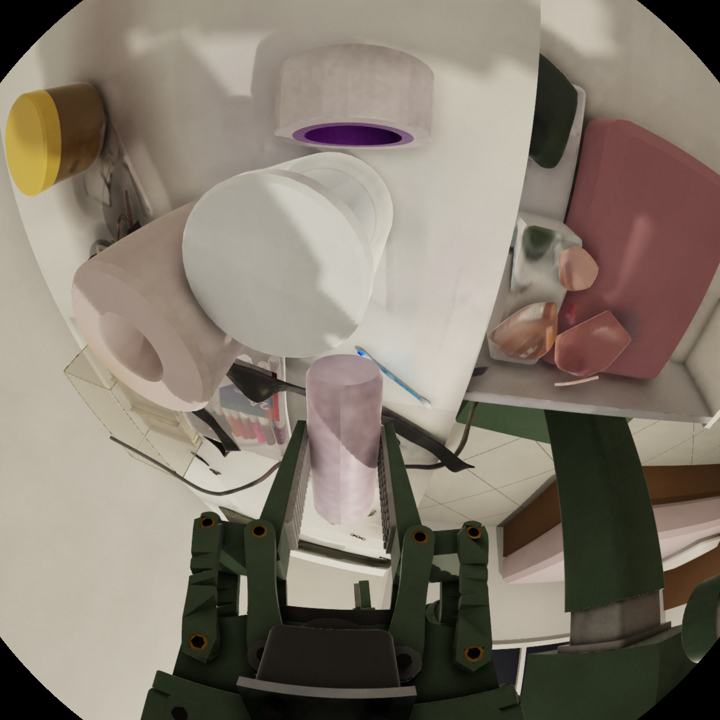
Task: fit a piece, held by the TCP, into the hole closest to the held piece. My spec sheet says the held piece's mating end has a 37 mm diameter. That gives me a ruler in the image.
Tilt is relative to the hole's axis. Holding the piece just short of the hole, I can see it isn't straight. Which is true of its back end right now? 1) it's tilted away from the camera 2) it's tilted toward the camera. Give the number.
2

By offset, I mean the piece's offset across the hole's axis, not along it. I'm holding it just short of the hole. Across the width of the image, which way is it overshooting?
To the left.

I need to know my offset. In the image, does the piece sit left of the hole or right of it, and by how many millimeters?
Left of it, 0.8 mm

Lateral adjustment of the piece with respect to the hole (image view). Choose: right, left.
Right

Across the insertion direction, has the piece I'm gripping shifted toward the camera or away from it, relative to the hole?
It has shifted toward the camera.

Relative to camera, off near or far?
Near

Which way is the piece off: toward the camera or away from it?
Toward the camera, 4.1 mm.
